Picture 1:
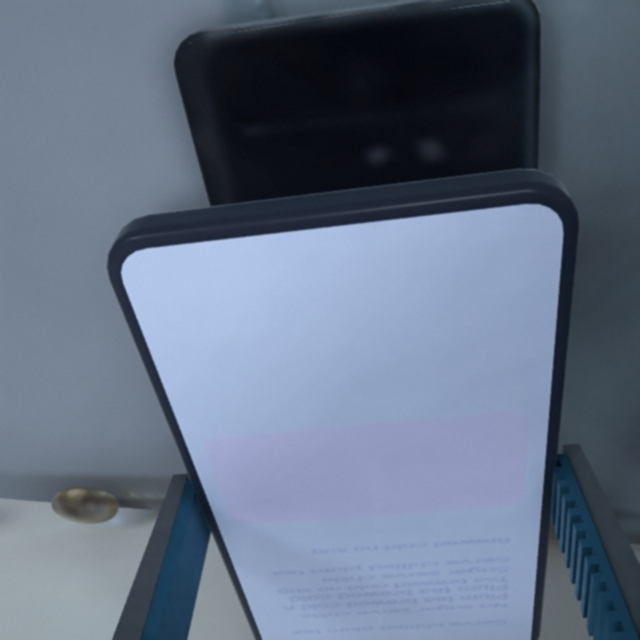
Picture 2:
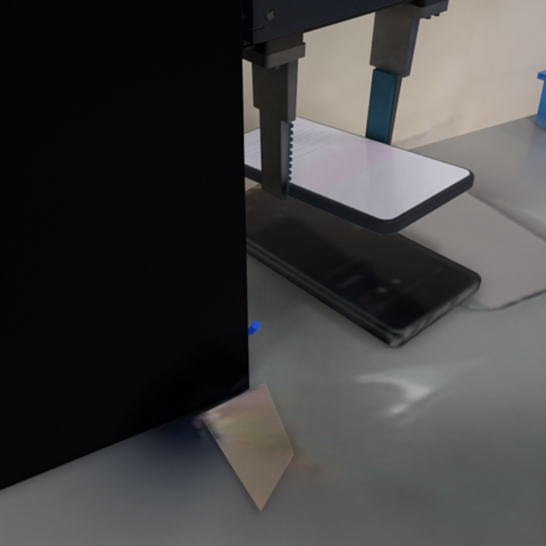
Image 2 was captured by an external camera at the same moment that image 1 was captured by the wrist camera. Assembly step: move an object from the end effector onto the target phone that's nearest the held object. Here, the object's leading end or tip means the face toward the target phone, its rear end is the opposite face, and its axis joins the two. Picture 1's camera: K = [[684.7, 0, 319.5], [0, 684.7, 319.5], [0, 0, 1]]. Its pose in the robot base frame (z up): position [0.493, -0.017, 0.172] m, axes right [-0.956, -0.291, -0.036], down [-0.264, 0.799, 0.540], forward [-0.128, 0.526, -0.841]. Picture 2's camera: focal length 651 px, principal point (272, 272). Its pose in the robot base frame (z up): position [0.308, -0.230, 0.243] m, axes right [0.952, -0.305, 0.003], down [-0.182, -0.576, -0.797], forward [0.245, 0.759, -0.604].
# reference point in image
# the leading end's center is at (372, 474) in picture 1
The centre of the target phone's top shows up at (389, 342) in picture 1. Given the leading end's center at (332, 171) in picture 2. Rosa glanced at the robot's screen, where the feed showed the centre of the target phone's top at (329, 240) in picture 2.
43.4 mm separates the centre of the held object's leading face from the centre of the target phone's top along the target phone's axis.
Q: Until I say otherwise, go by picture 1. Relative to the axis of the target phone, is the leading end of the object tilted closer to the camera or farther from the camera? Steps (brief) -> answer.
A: Leading end at (372, 474)
10 mm back along its center line: (374, 509)
If it were straight, that would be at (373, 506)
The difference has a component of 2.7 px farther from the camera
At about 3.05 px/mm, that's 2.7 / 3.05 = 0.9 mm
Its rear end leans asin(0.9 / 10) = 5° that way, so its leading end points closer to the camera
Answer: closer

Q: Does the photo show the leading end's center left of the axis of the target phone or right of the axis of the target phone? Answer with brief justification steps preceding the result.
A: Leading end at (372, 474), target phone at (389, 342)
Gap along the axis ≈ 43.4 mm
Pushed straight on, it lands at (368, 366)
Its miss has a component of 23.0 px left
Scale that way ≈ 3.47 px/mm
Offset = 23.0 / 3.47 = 6.6 mm
Answer: left

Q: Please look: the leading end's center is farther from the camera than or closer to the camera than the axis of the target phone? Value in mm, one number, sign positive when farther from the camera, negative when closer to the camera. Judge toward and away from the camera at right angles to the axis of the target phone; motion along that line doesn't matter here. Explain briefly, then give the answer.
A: Picture 1: leading end at (372, 474), target phone at (389, 342)
Picture 2: leading end at (332, 171), target phone at (329, 240)
Let g be the gap along the axis, d the offset away from picture 1's camera, and s the offset to the right in picture 1
s ≈ -6.6 mm
In picture 1 it looks 31.2 mm out along the axis: 0.57 g + 0.82 d + 0.02 s = 31.2
In picture 2 it looks 41.7 mm out along the axis: 0.83 g + 0.39 d - 0.41 s = 41.7
Solving: g = 43.1 mm, d = 8.2 mm
Answer: 8.2
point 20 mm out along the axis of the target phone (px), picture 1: (393, 385)
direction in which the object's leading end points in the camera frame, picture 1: [0.02, -0.61, 0.79]
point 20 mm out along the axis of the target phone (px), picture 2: (331, 213)
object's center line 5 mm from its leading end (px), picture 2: (331, 164)
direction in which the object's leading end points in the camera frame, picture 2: [0.06, 0.83, 0.55]
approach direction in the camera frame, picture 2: [0.00, 0.80, 0.60]
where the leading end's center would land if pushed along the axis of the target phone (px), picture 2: (328, 231)

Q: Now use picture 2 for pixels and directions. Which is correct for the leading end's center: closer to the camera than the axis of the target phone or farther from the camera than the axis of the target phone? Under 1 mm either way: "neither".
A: farther

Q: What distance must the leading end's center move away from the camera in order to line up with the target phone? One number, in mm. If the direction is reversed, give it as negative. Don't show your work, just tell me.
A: -10.4
